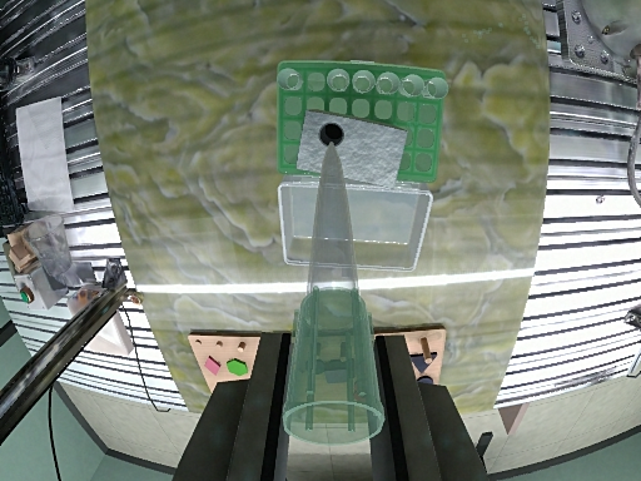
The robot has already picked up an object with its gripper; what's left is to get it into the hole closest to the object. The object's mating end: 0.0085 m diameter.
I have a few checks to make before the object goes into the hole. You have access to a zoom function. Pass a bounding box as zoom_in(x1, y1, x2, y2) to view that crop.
zoom_in(270, 80, 400, 210)
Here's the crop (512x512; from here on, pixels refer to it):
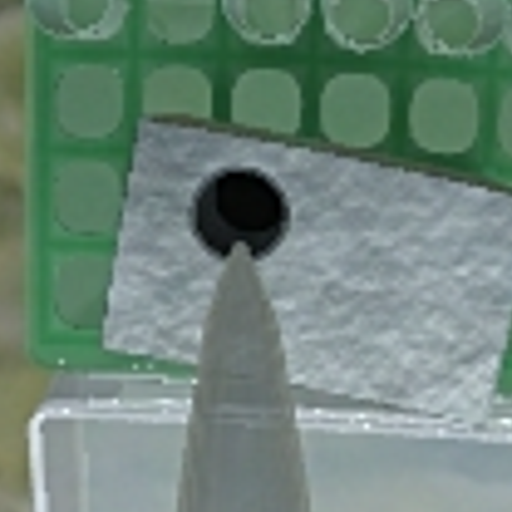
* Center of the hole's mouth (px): (239, 215)
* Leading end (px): (240, 249)
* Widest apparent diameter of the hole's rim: 89 px
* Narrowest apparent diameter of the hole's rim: 87 px
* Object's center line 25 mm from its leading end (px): (240, 301)
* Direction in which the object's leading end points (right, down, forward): [0.03, -0.52, 0.85]
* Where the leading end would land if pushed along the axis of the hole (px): (243, 241)
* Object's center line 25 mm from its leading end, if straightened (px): (228, 272)
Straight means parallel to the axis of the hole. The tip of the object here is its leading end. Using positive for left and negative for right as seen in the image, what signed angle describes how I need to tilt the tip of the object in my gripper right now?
-3°
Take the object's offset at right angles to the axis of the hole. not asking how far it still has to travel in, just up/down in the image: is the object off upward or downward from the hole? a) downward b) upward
a
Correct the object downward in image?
No
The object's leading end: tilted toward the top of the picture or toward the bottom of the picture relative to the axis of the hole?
Up
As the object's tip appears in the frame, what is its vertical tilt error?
Tip tilted up
